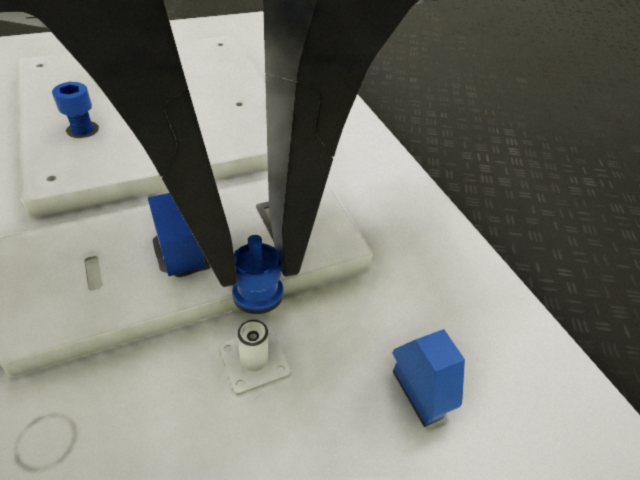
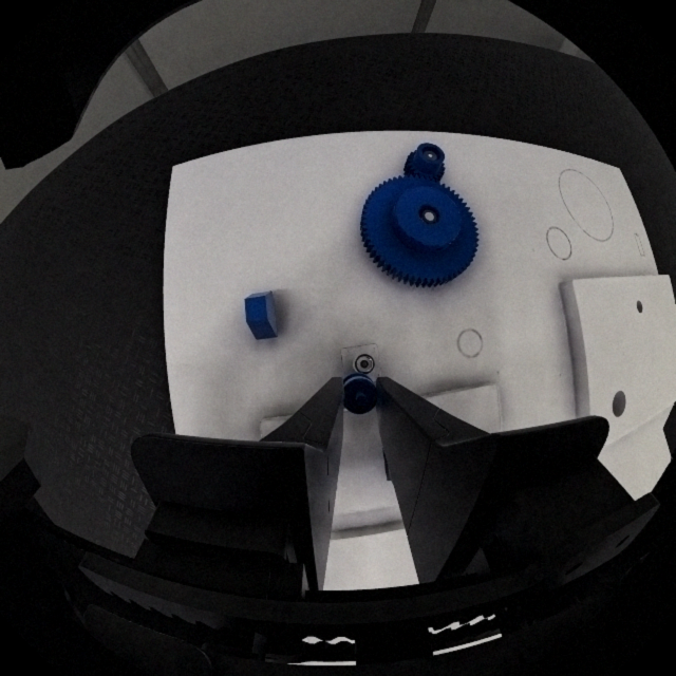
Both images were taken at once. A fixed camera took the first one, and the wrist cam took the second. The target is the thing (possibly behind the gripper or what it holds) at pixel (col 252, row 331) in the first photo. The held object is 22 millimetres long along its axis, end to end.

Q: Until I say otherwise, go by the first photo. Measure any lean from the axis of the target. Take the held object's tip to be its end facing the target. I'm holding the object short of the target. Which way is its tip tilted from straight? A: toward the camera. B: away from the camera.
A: A
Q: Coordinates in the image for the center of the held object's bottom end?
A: [258, 295]
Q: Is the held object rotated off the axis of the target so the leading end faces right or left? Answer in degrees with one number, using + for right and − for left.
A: 1
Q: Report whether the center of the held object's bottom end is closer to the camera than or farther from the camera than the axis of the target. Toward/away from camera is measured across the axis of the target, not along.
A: Farther
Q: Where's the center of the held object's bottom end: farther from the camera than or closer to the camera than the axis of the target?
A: Farther
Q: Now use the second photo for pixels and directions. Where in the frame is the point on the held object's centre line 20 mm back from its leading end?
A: [361, 399]
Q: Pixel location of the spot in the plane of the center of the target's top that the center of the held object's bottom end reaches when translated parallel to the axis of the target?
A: [356, 389]
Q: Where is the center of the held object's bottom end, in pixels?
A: [356, 389]
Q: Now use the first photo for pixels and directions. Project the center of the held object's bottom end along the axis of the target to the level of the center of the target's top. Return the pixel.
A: [258, 298]
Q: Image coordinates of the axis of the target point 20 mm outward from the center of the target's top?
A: [250, 288]
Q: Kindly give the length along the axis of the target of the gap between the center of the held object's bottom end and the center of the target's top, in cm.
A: 0.16 cm
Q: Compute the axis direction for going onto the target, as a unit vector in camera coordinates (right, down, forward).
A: [-0.08, 0.68, 0.73]
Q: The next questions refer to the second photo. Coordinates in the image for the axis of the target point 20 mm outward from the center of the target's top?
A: [370, 363]
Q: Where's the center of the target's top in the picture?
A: [364, 364]
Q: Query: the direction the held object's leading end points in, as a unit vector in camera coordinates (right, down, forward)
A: [-0.02, -0.01, 1.00]
